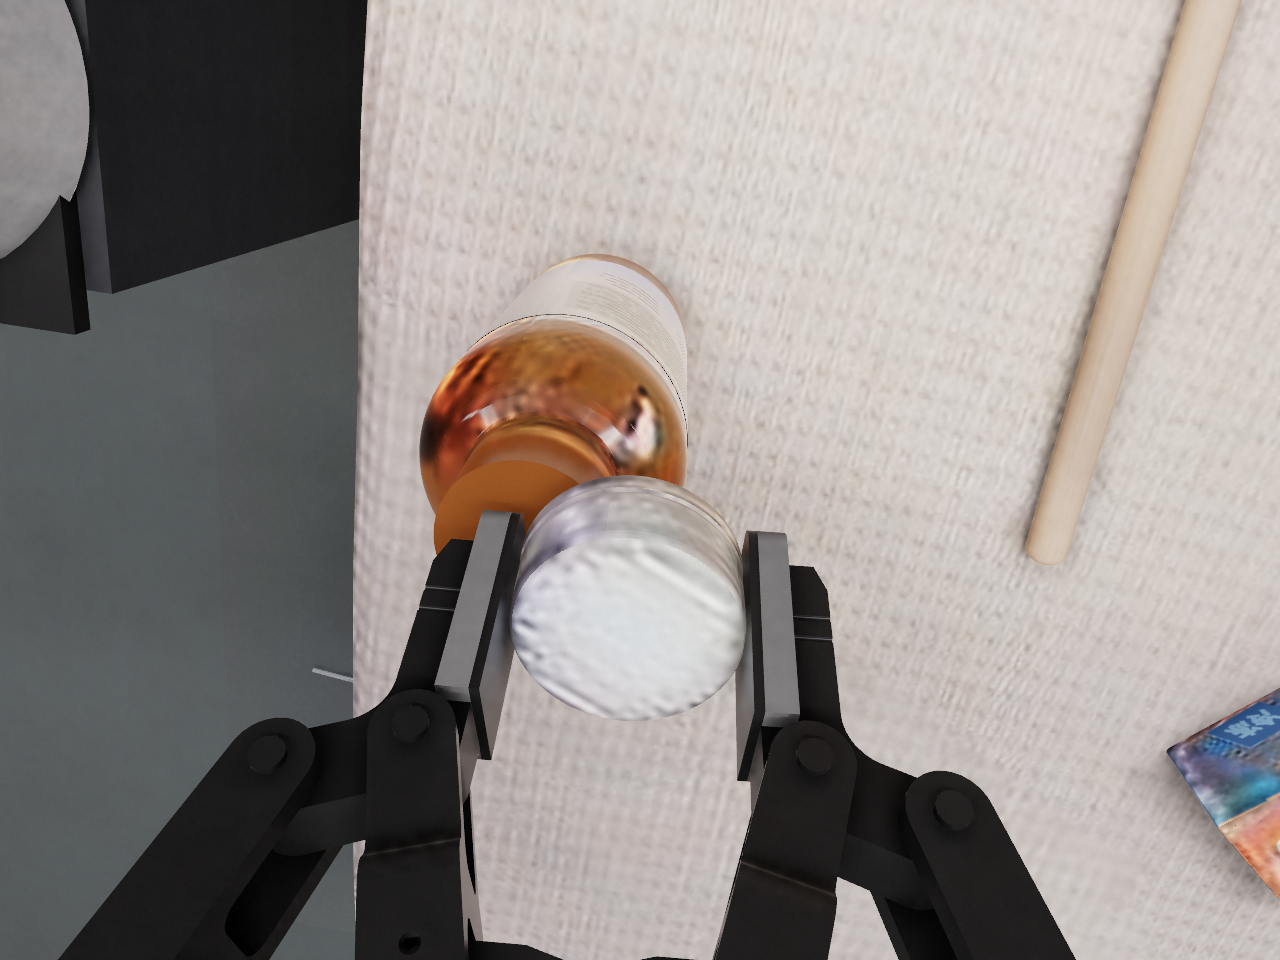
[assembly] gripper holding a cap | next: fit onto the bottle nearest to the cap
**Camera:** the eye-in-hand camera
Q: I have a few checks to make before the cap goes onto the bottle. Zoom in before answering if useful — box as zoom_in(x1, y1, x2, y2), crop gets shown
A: zoom_in(340, 230, 920, 810)
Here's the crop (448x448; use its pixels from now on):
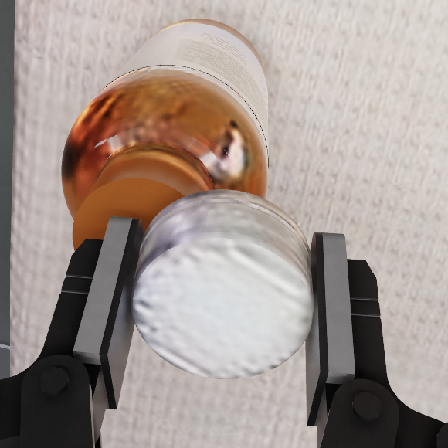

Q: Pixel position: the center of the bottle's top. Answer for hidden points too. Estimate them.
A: x=140, y=242

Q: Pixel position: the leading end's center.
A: x=225, y=263

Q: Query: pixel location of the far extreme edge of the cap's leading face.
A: x=202, y=326

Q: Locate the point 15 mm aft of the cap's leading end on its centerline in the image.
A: x=220, y=303

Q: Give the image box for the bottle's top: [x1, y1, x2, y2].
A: [71, 178, 209, 302]

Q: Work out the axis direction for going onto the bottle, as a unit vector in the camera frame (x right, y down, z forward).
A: [0.08, -0.38, 0.92]

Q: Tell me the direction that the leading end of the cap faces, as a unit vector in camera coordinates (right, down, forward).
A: [0.06, -0.49, 0.87]

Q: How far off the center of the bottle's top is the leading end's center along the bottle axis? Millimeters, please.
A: 5.1 mm

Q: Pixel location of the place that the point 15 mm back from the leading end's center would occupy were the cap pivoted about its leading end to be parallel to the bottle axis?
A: x=219, y=295

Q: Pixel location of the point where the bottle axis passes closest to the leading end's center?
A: x=136, y=251

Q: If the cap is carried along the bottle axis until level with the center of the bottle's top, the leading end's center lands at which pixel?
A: x=226, y=253

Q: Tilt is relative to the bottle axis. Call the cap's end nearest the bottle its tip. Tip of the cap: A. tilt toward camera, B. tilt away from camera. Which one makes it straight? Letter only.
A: B

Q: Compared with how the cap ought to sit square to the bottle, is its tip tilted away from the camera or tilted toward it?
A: Toward it

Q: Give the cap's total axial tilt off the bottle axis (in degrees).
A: 7 degrees
